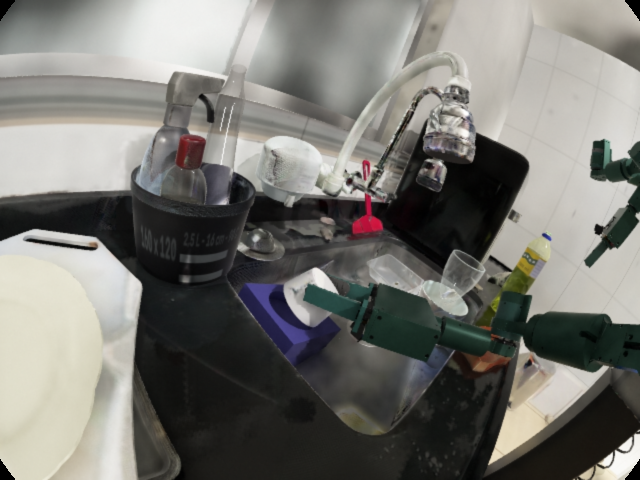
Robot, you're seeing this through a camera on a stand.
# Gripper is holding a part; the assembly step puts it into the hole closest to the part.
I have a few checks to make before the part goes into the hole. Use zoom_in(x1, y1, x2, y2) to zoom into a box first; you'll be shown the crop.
zoom_in(260, 270, 360, 370)
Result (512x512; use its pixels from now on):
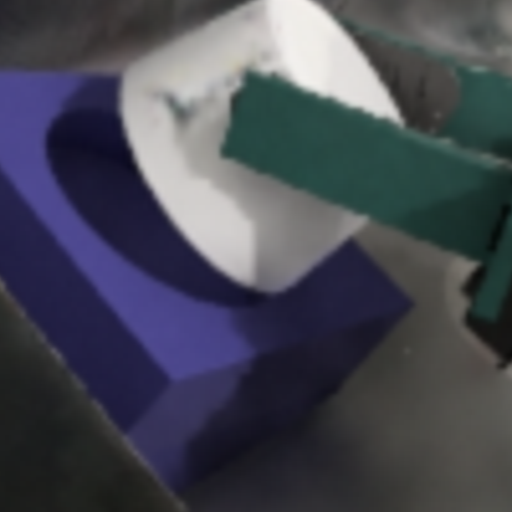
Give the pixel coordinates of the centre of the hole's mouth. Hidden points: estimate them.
(165, 204)
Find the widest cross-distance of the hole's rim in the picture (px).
282 px
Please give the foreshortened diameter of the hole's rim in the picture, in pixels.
125 px
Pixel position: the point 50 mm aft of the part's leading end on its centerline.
(344, 84)
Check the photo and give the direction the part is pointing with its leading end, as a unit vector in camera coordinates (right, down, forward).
[-0.78, 0.58, 0.22]
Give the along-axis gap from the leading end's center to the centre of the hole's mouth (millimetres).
16 mm
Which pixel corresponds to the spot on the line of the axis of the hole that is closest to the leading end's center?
(195, 166)
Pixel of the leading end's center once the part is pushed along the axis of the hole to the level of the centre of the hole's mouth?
(181, 211)
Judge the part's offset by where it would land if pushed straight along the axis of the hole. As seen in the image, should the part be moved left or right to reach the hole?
Left
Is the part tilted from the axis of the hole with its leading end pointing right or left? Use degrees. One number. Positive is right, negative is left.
-16
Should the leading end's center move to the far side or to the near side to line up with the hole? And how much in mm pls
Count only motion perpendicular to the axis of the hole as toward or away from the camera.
Unclear from this view: somewhere between 12 mm to the near side and 3 mm to the far side. I'd look again from closer, or from another side.
